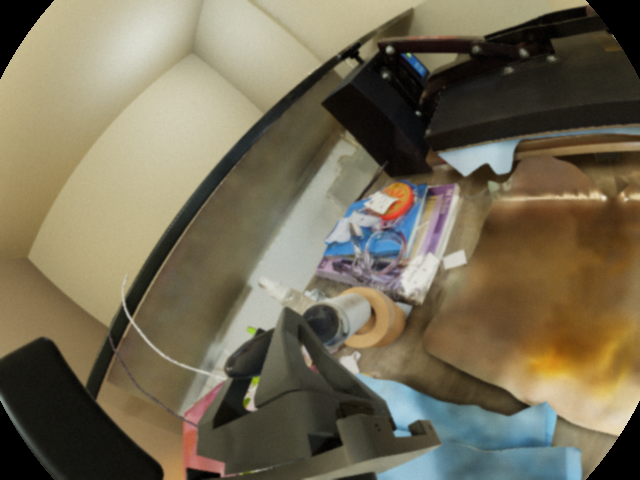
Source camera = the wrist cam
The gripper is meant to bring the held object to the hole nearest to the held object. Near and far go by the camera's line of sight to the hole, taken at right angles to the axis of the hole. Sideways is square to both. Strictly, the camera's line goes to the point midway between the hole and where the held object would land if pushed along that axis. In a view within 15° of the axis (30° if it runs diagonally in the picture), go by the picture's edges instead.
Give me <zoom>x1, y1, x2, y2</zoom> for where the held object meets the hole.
<zoom>290, 230, 410, 350</zoom>
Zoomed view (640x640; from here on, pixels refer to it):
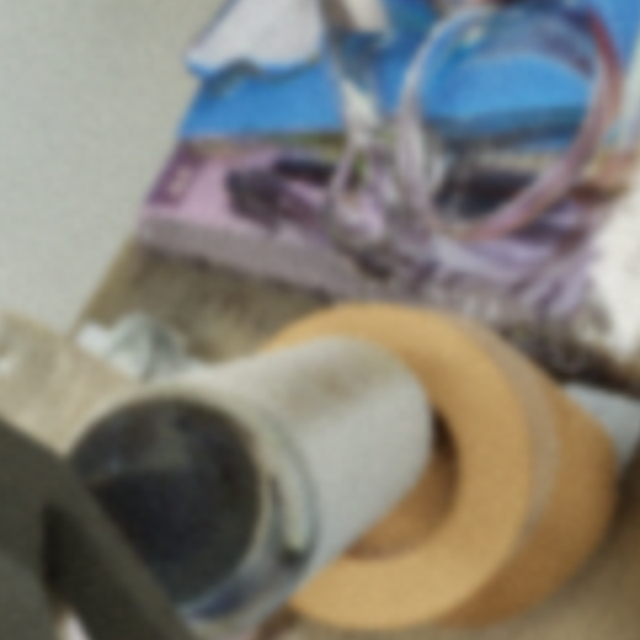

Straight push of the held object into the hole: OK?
Not yet. Tilt the held object's rear end 5 degrees toward the top of the picture and 2 degrees further from the camera, pivoting on its leading end. Shift the held object 10.0 mm toward the bottom of the picture and 1.2 mm nearer to the camera. Then slide it straight in.

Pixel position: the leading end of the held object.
(339, 429)

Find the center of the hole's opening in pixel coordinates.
(366, 468)

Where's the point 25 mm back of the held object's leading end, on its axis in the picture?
(310, 446)

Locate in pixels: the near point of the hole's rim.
(456, 443)

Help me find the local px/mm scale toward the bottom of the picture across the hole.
4.5

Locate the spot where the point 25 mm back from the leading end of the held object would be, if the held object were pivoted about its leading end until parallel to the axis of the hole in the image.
(302, 437)

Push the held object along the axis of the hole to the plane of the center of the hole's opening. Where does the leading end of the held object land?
(349, 427)
